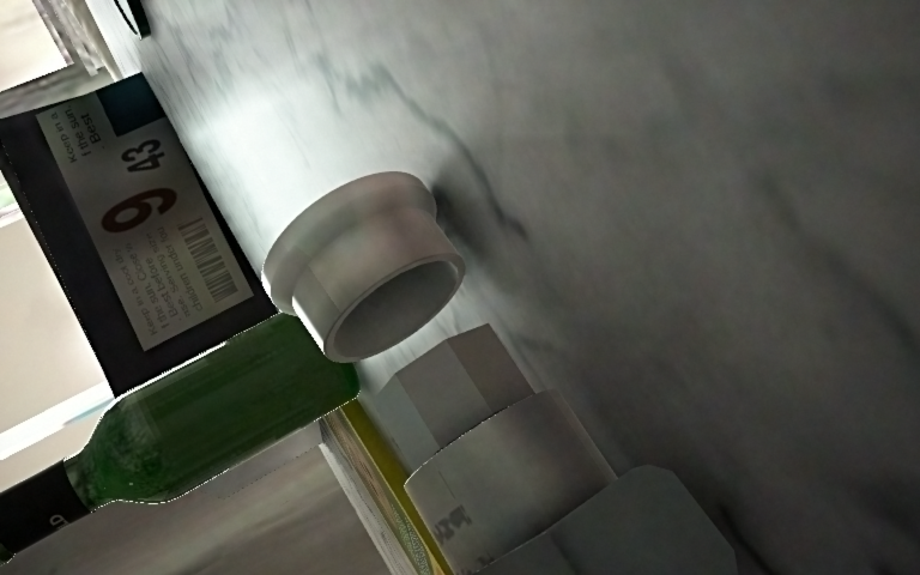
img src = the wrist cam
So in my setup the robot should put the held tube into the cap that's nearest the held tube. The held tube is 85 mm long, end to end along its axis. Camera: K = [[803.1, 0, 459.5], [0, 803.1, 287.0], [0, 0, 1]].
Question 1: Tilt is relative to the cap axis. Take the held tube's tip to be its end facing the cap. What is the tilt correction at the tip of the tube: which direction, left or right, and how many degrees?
Left, 3°
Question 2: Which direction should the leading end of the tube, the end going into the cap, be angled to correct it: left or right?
left
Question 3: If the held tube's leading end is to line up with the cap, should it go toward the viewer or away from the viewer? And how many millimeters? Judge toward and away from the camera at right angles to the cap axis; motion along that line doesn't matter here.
Away, 3.0 mm
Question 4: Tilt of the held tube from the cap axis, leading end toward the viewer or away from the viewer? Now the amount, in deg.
Toward, 4°
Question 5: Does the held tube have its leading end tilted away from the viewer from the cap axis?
No
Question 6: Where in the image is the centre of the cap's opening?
(397, 310)
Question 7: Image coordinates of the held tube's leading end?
(436, 365)
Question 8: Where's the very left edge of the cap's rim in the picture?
(336, 353)
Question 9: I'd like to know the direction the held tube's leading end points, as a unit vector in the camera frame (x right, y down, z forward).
[-0.53, -0.80, 0.30]
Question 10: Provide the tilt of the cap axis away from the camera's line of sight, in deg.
68°
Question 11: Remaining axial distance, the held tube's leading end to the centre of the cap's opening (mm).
13.1 mm
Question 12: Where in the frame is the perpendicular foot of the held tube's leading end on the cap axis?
(439, 370)
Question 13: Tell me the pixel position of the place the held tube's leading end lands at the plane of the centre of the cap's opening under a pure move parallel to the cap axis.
(393, 305)
